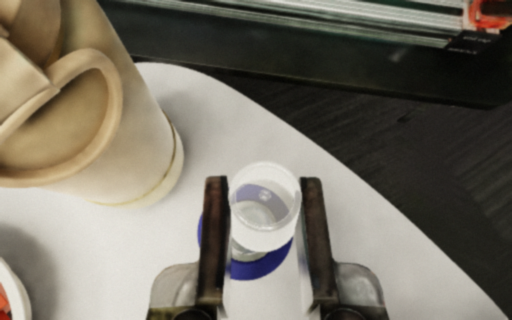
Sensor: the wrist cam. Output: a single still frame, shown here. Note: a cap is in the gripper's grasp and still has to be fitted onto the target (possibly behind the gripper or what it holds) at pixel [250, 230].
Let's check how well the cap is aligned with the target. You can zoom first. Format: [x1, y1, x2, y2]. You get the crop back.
[200, 150, 320, 270]
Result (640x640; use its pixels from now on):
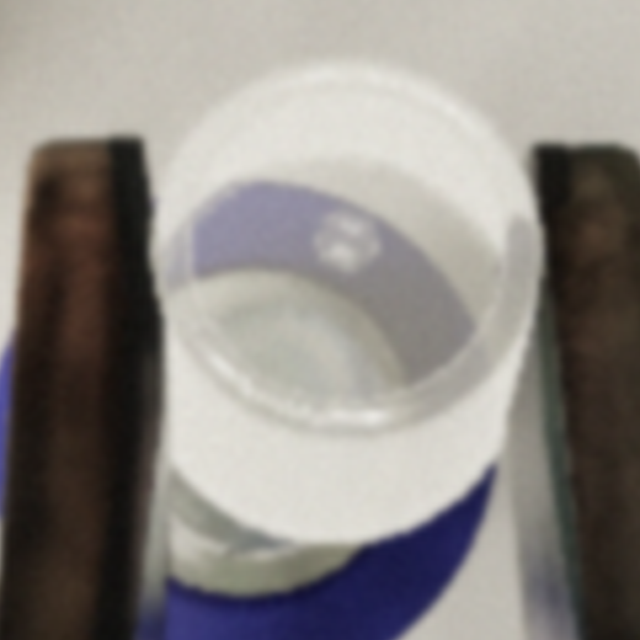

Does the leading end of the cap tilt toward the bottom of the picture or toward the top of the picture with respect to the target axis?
down

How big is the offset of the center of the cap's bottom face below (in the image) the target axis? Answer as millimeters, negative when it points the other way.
-5.8

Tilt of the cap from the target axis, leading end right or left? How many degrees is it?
3.0° right
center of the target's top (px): x=266, y=427
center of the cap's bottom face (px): x=331, y=342
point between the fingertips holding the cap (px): x=337, y=211
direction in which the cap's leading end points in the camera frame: [-0.01, 0.32, 0.95]
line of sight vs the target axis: 2.7°

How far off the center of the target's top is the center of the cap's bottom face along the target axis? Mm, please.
Unclear when looking along the axis: roughly 0 to 14 mm. A side view would help.
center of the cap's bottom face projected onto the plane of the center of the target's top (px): x=327, y=344
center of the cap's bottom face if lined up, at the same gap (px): x=269, y=427
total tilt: 7.1°
